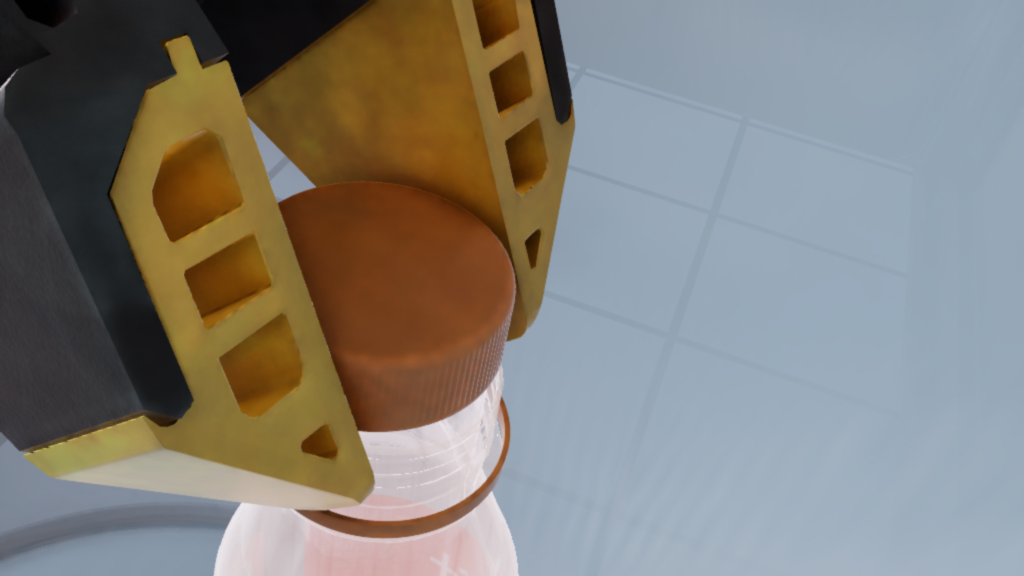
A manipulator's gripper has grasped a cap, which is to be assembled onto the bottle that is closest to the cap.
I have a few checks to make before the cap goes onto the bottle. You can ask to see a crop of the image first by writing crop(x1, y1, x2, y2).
crop(130, 126, 580, 576)
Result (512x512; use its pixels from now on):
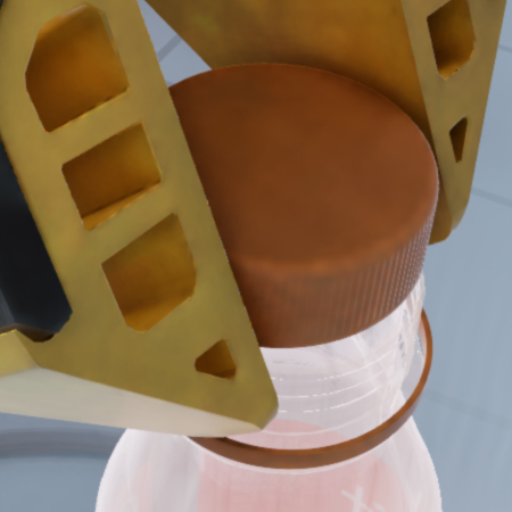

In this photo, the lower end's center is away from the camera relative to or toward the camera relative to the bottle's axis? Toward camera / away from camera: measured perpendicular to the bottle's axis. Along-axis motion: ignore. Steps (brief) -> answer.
Lower end at (275,230), bottle at (296,272)
Gap along the axis ≈ 3.4 mm
Pushed straight on, it lands at (274,247)
Its miss has a component of 22.3 px away from the camera
Scale that way ≈ 5.34 px/mm
Offset = 22.3 / 5.34 = 4.2 mm
So: away

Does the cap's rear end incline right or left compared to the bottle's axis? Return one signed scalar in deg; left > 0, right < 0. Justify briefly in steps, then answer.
Lower end at (275,230)
10 mm back along its center line: (281,174)
If it were straight, that would be at (280,173)
The difference has a component of 1.7 px right
At about 7.93 px/mm, that's 1.7 / 7.93 = 0.2 mm
Its rear end leans asin(0.2 / 10) = 1° that way, so its lower end points left
So: -1

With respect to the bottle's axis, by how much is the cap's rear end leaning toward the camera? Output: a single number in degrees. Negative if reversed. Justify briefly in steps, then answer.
If it were straight, the cap would be seen about 46° from end-on
It's seen about 45° from end-on
Its rear end leans 46 - 45 = 1° toward the camera, so its lower end points away from the camera
So: 1

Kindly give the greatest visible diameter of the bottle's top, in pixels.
265

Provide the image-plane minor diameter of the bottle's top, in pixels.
190

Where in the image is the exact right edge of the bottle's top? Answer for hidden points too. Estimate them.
(427,282)

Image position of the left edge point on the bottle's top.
(161,261)

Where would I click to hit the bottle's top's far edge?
(303,184)

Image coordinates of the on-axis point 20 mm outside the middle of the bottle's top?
(307,157)

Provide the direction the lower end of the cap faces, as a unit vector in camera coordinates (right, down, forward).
[-0.17, 0.73, 0.66]

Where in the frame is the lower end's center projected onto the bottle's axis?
(298,254)
